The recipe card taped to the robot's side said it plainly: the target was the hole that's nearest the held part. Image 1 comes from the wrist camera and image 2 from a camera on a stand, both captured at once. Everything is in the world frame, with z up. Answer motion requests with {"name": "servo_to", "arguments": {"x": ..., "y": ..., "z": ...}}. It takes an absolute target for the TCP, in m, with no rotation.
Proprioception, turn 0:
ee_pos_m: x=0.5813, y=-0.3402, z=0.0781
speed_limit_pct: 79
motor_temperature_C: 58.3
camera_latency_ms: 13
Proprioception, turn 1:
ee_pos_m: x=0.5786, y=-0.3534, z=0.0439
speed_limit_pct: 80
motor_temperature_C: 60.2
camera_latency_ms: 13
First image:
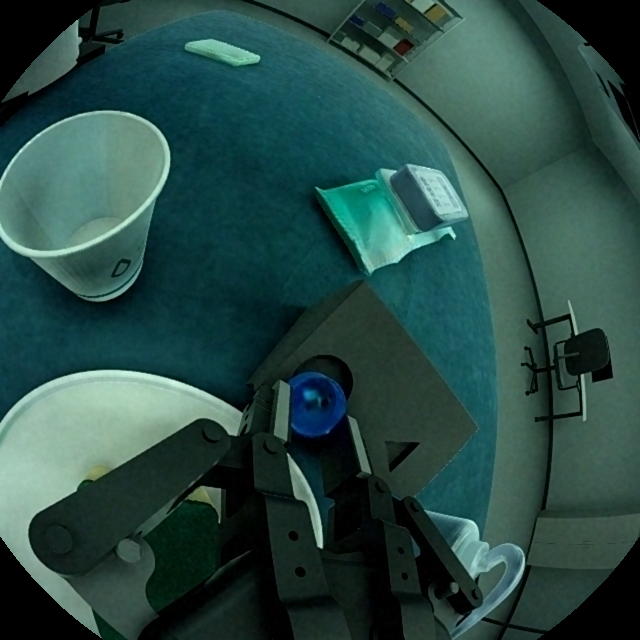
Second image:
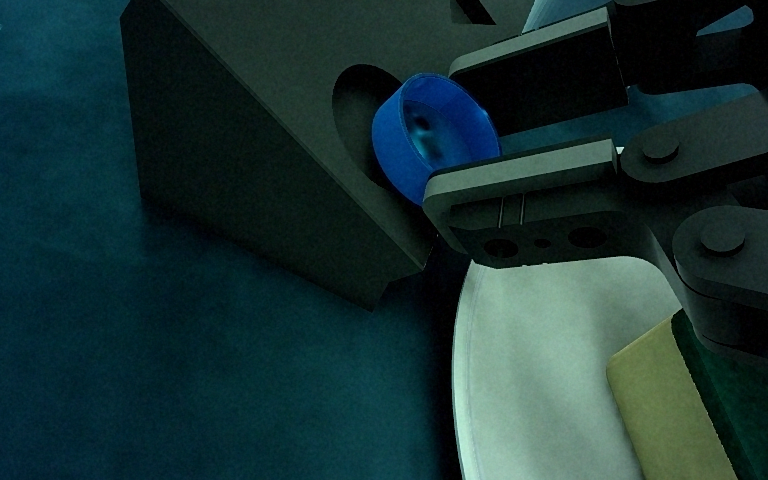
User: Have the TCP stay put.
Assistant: {"name": "servo_to", "arguments": {"x": 0.5786, "y": -0.3534, "z": 0.0439}}
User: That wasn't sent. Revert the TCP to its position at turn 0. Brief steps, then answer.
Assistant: Now at x=0.5786, y=-0.3534, z=0.0439
Move by x=0.0027, y=0.0132, z=0.0342
x: 0.5786 + 0.0027 = 0.5813
y: -0.3534 + 0.0132 = -0.3402
z: 0.0439 + 0.0342 = 0.0781
Answer: {"name": "servo_to", "arguments": {"x": 0.5813, "y": -0.3402, "z": 0.0781}}
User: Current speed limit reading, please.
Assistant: 80%
